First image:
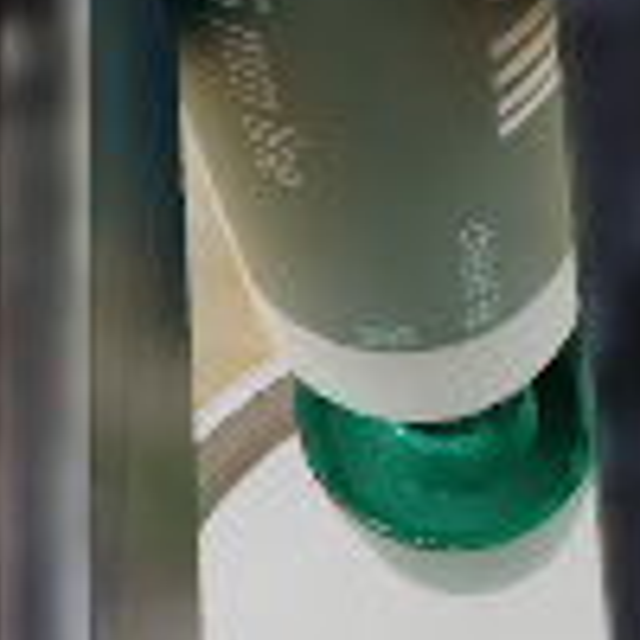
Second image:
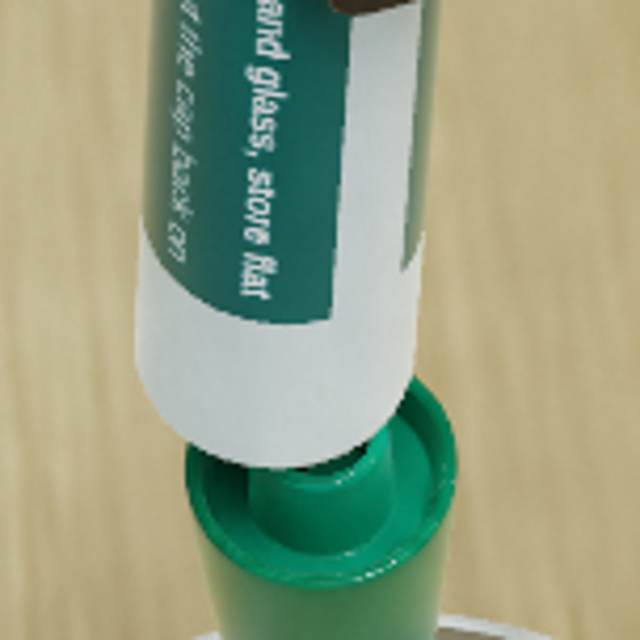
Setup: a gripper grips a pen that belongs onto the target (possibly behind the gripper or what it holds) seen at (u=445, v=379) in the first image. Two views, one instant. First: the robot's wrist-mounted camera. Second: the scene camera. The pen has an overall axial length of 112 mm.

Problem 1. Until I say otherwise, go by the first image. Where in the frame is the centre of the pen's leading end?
[418, 263]
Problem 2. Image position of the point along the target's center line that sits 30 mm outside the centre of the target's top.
[415, 218]
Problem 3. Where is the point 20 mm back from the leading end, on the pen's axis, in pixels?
[399, 163]
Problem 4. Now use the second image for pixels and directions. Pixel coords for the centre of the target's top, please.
[319, 427]
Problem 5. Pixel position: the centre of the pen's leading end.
[274, 351]
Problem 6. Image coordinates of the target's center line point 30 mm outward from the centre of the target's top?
[309, 195]
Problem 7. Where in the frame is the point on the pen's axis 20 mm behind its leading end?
[285, 183]
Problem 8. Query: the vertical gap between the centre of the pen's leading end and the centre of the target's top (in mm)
13
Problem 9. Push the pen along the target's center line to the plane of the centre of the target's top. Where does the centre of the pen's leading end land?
[279, 449]
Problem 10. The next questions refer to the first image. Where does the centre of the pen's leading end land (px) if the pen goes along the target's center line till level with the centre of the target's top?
[431, 330]
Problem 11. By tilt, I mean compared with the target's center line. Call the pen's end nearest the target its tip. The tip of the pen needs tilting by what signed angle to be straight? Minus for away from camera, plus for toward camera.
+4°
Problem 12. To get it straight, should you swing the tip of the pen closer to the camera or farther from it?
closer
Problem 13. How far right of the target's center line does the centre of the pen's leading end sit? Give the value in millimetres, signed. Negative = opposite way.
0
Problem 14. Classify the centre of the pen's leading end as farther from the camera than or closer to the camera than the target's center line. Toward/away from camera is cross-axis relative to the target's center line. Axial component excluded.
Farther
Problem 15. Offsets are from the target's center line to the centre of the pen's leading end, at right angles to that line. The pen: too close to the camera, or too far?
Too far
